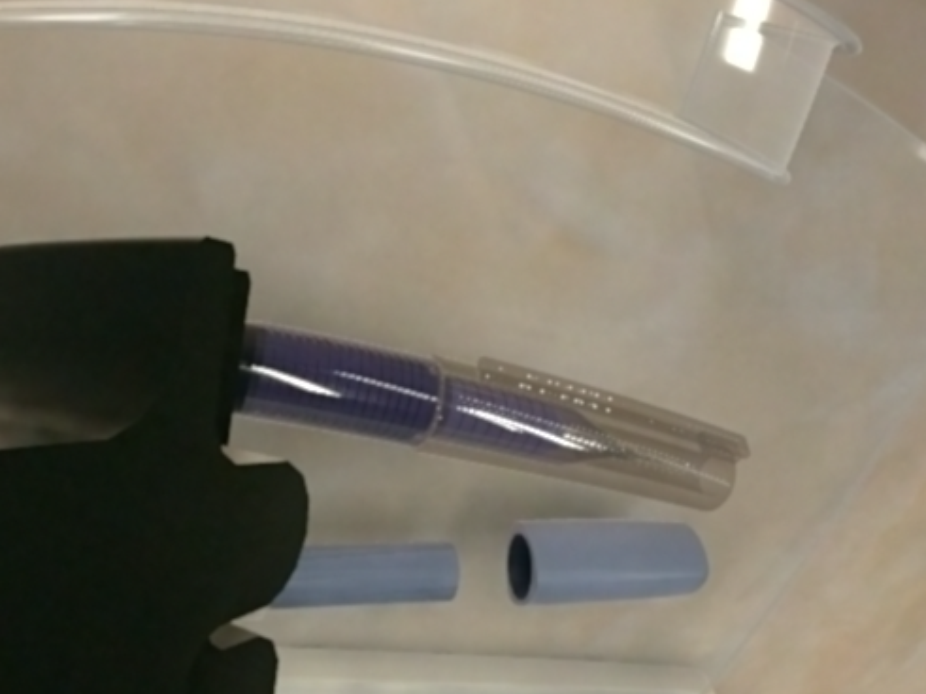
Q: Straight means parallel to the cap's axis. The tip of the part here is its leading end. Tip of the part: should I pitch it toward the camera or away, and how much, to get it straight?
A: Toward, 7.3°

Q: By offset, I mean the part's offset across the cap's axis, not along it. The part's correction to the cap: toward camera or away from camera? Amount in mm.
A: Toward camera, 4.8 mm.
